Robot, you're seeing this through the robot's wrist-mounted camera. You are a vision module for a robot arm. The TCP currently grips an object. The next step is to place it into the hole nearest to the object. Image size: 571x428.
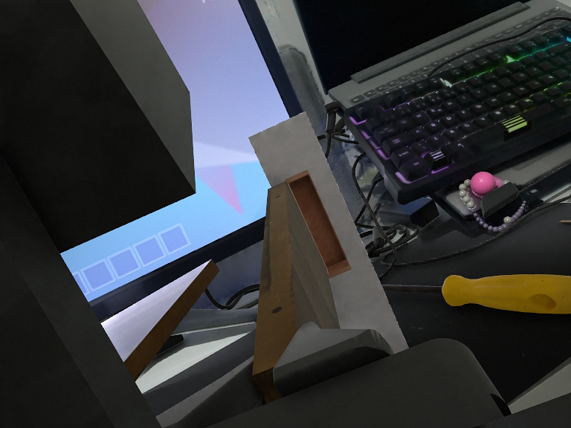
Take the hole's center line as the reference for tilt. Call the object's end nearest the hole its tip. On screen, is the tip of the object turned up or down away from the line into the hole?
up

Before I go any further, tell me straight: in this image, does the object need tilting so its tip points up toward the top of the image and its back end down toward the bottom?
No

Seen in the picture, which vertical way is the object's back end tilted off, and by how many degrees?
Down, 5.6°

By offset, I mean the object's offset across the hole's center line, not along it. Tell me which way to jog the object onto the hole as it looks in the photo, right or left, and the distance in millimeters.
Right, 14 millimeters

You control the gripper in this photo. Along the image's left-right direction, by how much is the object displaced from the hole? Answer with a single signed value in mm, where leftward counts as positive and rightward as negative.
+14 mm

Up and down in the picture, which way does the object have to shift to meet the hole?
Up

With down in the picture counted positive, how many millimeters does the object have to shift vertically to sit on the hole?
-1 mm
